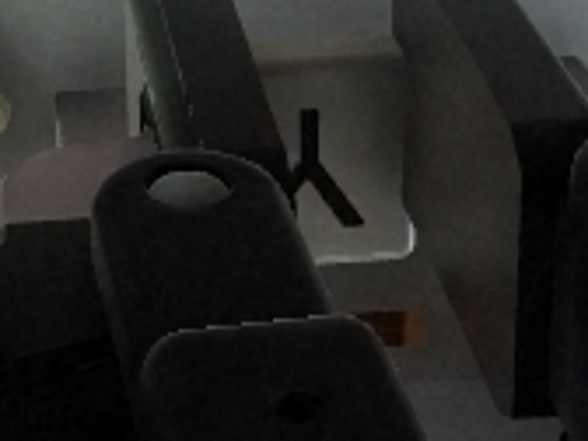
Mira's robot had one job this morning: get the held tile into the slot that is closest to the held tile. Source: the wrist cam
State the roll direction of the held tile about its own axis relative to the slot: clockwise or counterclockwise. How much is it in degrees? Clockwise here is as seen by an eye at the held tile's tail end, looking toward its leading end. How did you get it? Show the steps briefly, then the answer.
Across its leading end, its midline runs from (186, 264) to (410, 248)
Matched to the slot, that would run from (186, 262) to (411, 250)
So it's rolled about 1° counterclockwise
Answer: counterclockwise, 1°
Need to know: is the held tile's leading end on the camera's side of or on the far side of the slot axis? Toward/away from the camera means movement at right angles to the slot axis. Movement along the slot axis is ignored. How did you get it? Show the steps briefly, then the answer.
Leading end at (299, 256), slot at (295, 335)
Gap along the axis ≈ 9.2 mm
Pushed straight in, it lands at (300, 351)
Its miss has a component of 16.0 px towards the camera
Scale that way ≈ 6.02 px/mm
Offset = 16.0 / 6.02 = 2.7 mm
Answer: camera's side
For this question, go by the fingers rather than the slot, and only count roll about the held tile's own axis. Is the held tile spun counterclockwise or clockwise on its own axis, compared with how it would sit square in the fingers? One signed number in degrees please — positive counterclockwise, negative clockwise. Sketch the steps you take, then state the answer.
Across its leading end, its midline runs from (186, 264) to (410, 248)
Square in the fingers, that would run from (186, 263) to (411, 249)
So it's rolled about 1° counterclockwise
Answer: 1
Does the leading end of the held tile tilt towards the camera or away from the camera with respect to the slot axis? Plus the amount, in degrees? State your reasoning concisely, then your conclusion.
If it were straight, the held tile would be seen about 61° from end-on
It's seen about 60° from end-on
Its tail end leans 61 - 60 = 1° towards the camera, so its leading end points away from the camera
Answer: away, 1°
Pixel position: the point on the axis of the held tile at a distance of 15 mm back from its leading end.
(300, 96)
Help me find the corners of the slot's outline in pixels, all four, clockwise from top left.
(175, 326), (405, 309), (420, 344), (183, 361)
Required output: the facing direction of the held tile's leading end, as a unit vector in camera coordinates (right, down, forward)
[0.04, 0.93, 0.36]
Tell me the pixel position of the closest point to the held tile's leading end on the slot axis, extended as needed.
(294, 241)
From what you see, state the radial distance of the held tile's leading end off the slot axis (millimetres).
2.7 mm
